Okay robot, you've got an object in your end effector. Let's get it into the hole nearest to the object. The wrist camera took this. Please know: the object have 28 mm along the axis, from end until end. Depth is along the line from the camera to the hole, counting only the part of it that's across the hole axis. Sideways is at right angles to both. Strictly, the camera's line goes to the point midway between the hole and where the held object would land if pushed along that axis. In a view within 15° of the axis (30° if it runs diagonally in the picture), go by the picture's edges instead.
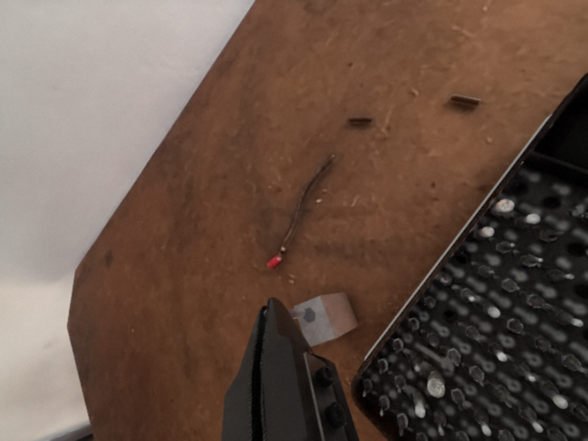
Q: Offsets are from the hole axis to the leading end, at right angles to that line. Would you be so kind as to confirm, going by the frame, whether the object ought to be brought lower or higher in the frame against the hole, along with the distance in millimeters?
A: Lower, 2.0 mm

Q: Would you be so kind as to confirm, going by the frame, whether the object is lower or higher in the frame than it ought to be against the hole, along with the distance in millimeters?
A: Higher, 2.0 mm
